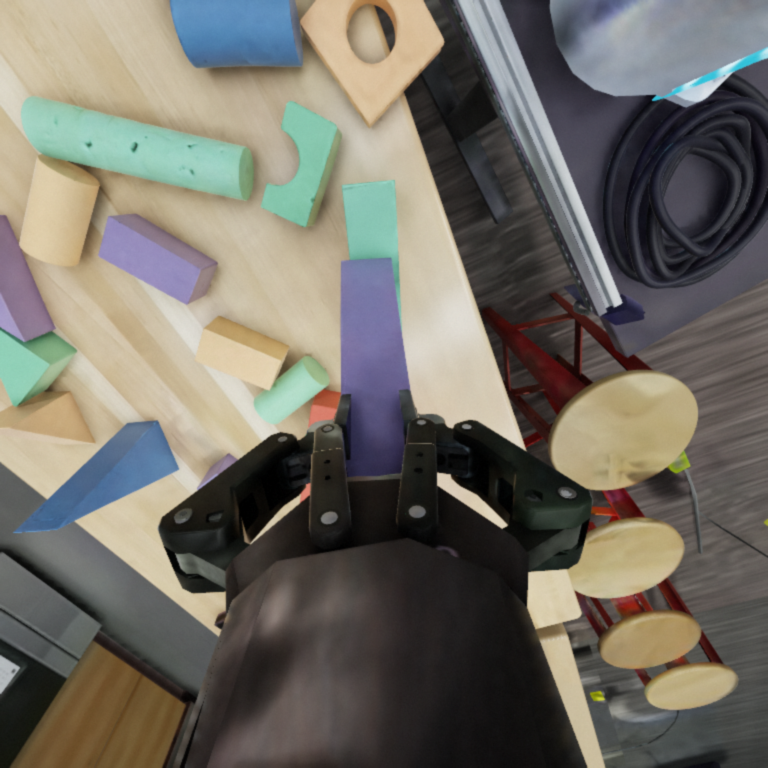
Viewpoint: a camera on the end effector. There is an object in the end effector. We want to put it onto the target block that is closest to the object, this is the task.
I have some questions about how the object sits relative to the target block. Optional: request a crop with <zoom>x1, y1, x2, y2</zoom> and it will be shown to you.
<zoom>160, 110, 510, 460</zoom>
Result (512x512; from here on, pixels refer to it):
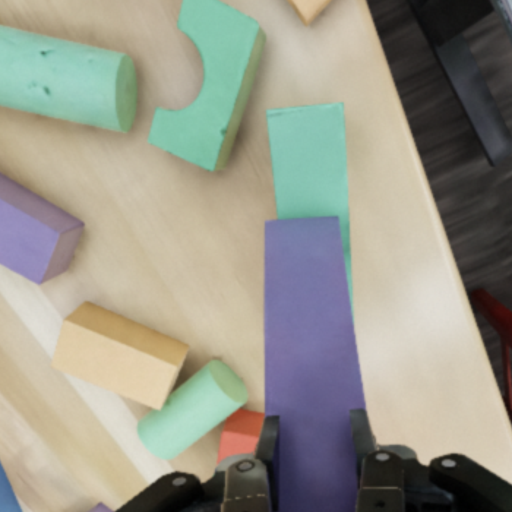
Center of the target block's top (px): (317, 268)
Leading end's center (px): (307, 290)
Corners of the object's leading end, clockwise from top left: (264, 219), (338, 215), (344, 352), (279, 356)
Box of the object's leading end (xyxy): [264, 215, 344, 356]
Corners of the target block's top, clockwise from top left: (264, 108), (344, 102), (358, 392), (296, 397)
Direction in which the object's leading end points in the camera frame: [-0.02, -0.47, 0.88]
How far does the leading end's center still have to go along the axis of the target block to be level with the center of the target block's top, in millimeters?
Unclear when looking along the axis: probably 0 to 21 mm. A side view would help.
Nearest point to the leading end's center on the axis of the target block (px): (317, 269)
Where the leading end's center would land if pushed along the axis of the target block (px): (307, 289)
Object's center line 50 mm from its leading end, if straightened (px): (305, 321)
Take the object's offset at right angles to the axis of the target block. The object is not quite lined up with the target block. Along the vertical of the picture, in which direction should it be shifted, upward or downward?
Upward
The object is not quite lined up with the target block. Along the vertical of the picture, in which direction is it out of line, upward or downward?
Downward
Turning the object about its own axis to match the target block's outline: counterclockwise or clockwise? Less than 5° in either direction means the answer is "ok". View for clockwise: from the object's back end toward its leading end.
ok
